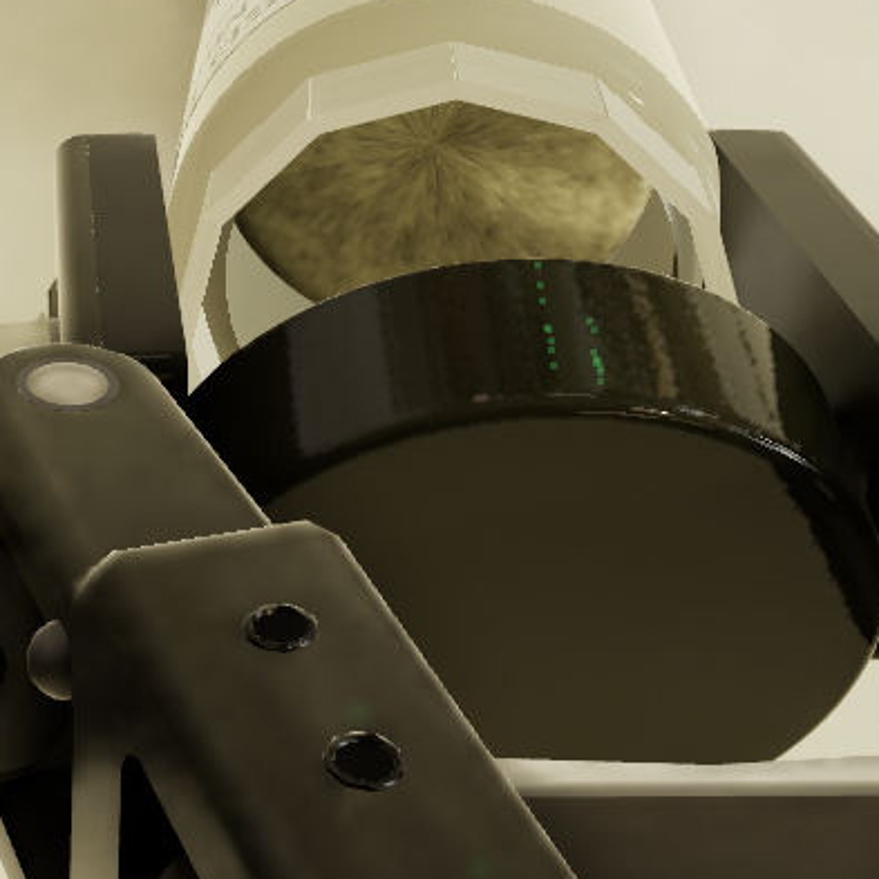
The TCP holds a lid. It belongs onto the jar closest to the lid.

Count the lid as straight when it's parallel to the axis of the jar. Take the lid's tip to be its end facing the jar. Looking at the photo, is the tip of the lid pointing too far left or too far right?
It's pointing too far left.

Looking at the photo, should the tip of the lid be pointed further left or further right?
It should be pointed further right.

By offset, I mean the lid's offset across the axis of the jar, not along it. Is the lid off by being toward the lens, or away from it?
Away from the lens, 6 mm.

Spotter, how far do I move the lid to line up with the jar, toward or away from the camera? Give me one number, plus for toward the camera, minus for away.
+6 mm

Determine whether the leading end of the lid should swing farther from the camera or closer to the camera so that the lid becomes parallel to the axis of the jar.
farther

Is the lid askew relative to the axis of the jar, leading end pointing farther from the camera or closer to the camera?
closer
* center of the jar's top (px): [454, 349]
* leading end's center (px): [483, 501]
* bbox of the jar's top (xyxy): [176, 84, 745, 594]
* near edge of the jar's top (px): [425, 83]
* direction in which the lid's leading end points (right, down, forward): [0.00, -0.64, 0.77]
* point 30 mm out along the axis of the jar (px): [478, 577]
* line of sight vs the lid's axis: 52 degrees
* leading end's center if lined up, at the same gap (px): [461, 420]
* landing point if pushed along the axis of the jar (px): [474, 425]
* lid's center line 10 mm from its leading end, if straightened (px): [492, 581]
